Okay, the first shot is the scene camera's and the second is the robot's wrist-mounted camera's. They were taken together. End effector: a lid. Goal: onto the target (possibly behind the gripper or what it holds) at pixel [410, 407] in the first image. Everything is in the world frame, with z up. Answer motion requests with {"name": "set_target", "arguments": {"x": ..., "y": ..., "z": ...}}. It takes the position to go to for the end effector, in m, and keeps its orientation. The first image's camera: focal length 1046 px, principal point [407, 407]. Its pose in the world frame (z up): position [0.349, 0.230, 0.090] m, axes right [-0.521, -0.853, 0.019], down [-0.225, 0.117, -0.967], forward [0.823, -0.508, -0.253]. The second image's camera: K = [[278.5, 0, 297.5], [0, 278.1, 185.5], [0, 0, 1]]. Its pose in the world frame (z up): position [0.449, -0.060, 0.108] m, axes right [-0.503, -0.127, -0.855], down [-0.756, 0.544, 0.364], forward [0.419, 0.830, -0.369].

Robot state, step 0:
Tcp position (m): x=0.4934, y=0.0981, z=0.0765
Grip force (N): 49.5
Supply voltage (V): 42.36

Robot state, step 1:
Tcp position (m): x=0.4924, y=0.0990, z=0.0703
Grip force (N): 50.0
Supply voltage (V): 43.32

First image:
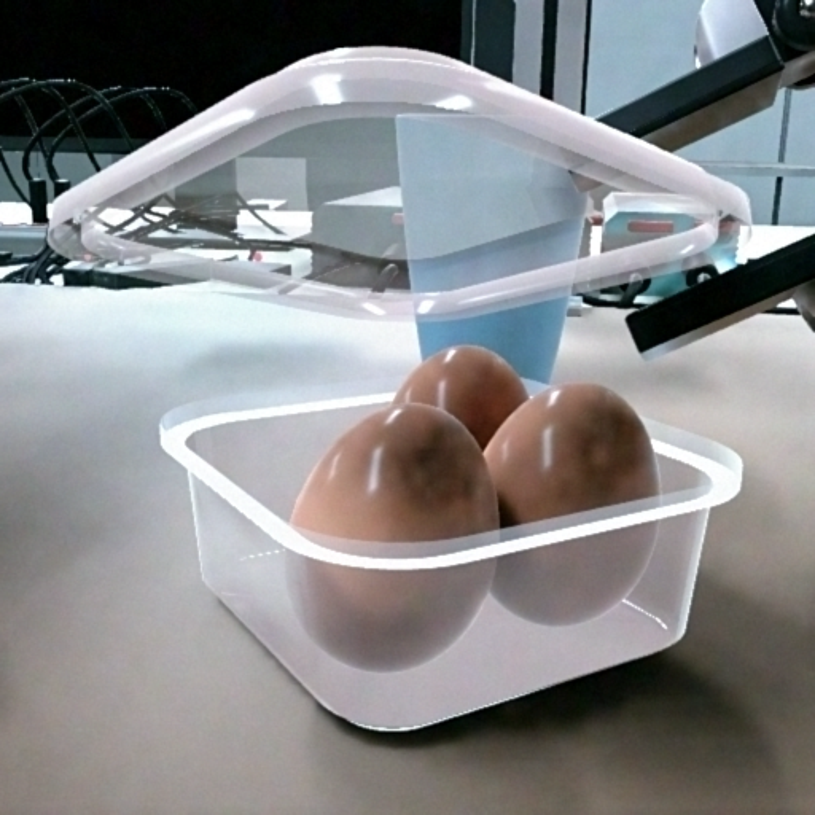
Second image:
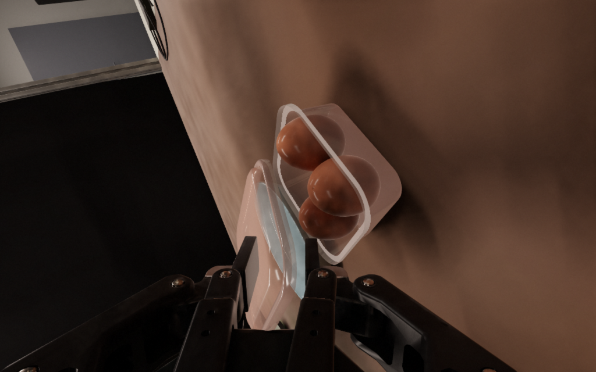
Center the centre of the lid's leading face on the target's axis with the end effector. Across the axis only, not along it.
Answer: {"name": "set_target", "arguments": {"x": 0.4935, "y": 0.0941, "z": 0.0703}}
